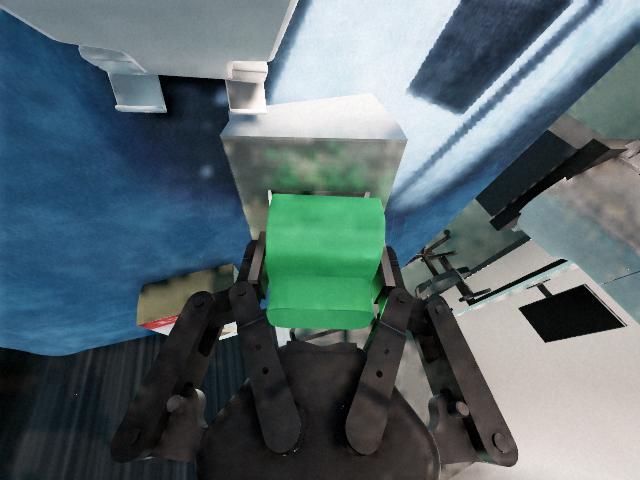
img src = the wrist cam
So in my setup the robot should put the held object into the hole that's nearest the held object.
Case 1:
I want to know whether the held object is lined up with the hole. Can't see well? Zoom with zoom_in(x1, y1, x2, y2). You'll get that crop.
zoom_in(200, 120, 420, 340)
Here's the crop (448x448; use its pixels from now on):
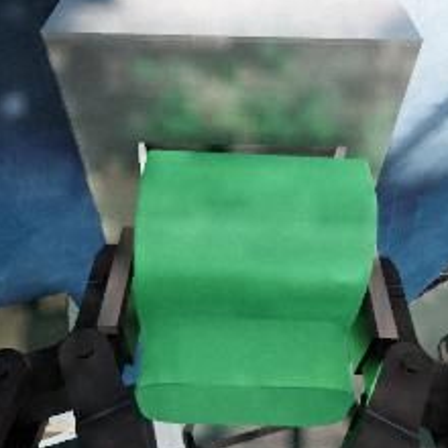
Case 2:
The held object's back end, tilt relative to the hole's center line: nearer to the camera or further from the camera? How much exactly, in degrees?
0 degrees
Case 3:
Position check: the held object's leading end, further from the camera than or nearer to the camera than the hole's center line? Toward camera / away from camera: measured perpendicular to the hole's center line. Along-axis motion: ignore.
nearer
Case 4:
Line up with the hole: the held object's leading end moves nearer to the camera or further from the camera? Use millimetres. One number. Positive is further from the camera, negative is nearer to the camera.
4.5
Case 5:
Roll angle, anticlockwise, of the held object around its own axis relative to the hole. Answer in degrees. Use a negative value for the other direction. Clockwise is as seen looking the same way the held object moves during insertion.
-1
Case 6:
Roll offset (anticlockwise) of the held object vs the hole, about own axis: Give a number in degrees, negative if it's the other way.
-1
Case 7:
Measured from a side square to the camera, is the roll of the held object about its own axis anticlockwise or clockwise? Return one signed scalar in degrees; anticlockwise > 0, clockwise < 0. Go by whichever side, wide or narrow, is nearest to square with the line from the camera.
-3
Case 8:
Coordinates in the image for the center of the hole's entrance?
[237, 215]
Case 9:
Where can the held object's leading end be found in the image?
[247, 225]
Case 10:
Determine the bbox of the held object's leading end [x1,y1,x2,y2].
[137, 147, 366, 281]
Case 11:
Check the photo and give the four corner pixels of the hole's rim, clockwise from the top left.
[128, 142], [347, 146], [317, 268], [153, 267]
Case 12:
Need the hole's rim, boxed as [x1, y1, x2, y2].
[128, 142, 347, 268]
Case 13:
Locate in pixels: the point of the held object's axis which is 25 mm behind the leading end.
[247, 283]
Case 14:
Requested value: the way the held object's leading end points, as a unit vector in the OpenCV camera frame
[0.01, -0.76, 0.65]
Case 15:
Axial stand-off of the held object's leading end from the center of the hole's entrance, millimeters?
9.2 mm
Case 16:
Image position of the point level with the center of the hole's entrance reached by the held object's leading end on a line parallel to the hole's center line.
[247, 206]
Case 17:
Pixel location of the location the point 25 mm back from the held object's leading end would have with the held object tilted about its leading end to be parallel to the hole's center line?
[248, 283]
